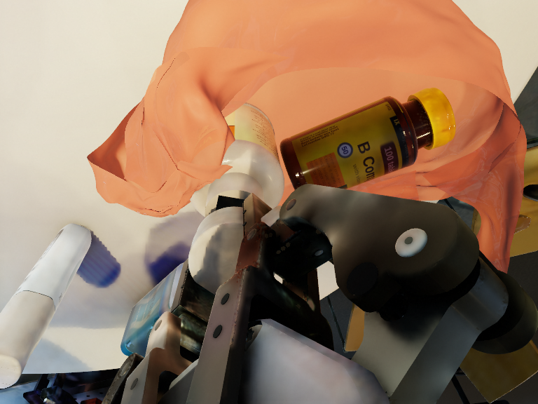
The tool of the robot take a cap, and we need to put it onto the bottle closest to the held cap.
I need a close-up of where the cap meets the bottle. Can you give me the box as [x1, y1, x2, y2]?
[170, 160, 310, 300]
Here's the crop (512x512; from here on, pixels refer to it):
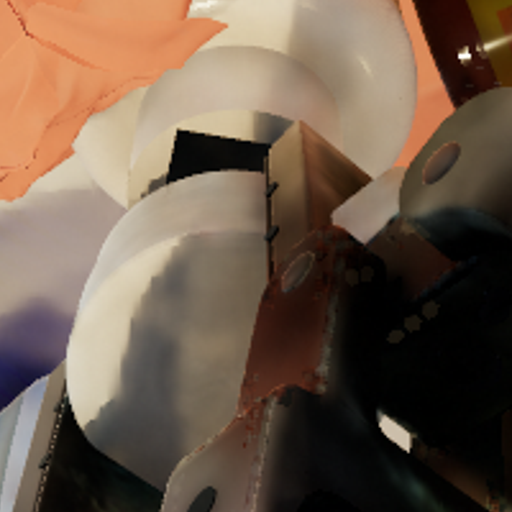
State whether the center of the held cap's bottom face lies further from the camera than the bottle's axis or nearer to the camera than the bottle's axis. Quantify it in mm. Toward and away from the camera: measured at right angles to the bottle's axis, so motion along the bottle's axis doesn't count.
7 mm further
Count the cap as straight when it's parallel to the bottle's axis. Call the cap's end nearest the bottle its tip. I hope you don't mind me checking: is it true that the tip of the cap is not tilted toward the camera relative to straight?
Yes
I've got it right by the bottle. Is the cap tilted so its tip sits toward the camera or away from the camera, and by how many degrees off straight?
Tip away from the camera, 14.5°
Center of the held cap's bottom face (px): [234, 300]
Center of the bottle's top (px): [238, 201]
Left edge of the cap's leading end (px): [91, 298]
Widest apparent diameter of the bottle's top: 223 px
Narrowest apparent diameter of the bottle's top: 172 px
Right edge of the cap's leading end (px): [374, 301]
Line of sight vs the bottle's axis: 39.0°
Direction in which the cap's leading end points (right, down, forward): [-0.09, -0.38, 0.92]
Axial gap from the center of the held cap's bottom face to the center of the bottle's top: 12 mm
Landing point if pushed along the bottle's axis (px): [236, 240]
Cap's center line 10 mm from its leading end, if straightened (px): [233, 354]
